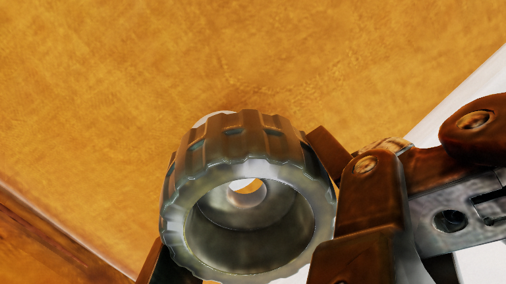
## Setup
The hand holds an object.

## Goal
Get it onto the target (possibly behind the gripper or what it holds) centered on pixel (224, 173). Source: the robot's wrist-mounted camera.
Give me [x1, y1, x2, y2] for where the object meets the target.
[150, 54, 380, 284]
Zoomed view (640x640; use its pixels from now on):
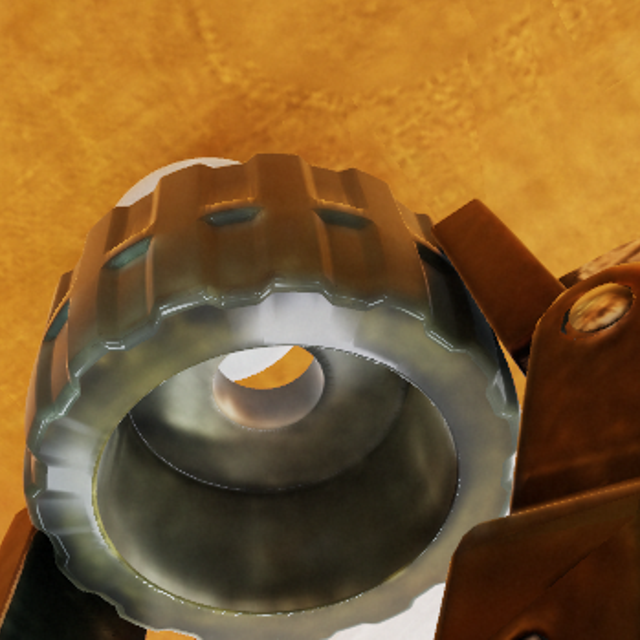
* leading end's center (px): (264, 343)
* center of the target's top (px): (208, 331)
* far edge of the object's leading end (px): (265, 496)
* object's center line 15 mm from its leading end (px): (271, 411)
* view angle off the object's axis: 36 degrees
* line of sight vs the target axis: 33 degrees
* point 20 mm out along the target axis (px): (205, 421)
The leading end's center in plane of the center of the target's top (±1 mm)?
yes
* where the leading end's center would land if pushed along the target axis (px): (263, 340)
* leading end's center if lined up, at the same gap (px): (208, 334)
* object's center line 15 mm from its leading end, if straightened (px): (269, 409)
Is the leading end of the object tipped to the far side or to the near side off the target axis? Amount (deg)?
1 degree to the near side
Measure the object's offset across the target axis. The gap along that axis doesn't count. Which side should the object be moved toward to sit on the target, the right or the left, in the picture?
left
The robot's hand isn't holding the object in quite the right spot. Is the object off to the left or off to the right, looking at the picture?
It's off to the right.
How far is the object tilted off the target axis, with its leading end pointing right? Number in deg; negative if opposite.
-1
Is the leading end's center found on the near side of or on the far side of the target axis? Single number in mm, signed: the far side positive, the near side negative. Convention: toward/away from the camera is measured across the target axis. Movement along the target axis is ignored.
1.9
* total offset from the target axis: 8.3 mm
